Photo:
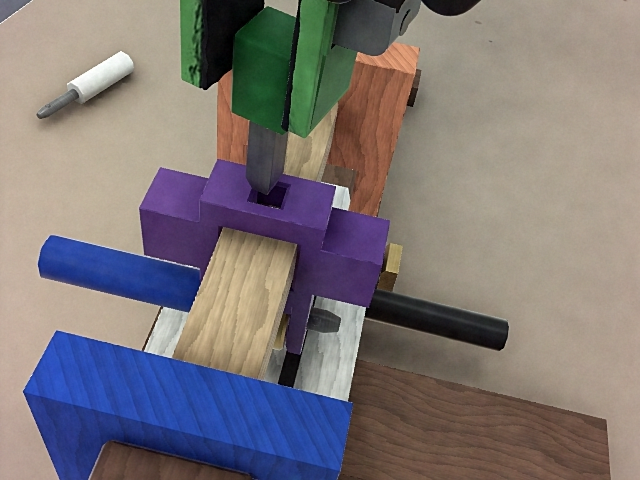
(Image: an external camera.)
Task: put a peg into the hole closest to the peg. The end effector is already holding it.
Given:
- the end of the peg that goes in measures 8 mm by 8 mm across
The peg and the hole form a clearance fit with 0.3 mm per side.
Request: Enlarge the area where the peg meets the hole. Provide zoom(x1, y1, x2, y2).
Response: zoom(190, 90, 320, 220)
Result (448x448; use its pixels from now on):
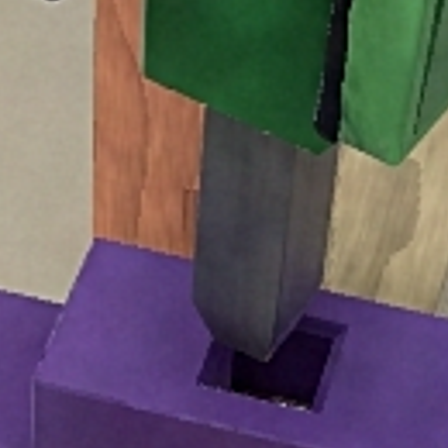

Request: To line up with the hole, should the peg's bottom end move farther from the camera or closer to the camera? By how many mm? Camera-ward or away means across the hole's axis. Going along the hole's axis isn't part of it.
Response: 1.0 mm closer

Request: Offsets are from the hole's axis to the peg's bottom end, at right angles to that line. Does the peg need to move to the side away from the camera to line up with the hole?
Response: No

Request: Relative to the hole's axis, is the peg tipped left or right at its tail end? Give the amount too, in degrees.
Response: 0 degrees

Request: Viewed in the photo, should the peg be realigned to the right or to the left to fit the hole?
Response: Right

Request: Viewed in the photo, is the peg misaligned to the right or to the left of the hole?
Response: Left

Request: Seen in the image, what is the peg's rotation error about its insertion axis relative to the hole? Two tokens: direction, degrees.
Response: clockwise 16

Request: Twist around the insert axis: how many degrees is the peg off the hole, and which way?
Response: 16°, clockwise

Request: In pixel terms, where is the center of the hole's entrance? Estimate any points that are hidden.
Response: (273, 354)

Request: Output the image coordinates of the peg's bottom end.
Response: (253, 333)

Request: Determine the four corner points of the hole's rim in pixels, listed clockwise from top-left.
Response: (233, 303), (341, 328), (315, 407), (204, 381)

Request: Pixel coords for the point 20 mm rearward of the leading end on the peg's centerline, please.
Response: (270, 151)

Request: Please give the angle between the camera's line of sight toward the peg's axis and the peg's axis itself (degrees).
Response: 44

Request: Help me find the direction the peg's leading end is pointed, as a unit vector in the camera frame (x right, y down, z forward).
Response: [-0.13, 0.64, 0.76]

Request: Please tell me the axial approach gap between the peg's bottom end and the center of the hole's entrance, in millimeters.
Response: 1.1

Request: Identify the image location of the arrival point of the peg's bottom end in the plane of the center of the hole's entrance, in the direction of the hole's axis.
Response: (252, 343)

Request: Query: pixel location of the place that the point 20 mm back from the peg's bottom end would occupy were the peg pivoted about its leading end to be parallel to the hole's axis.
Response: (268, 151)
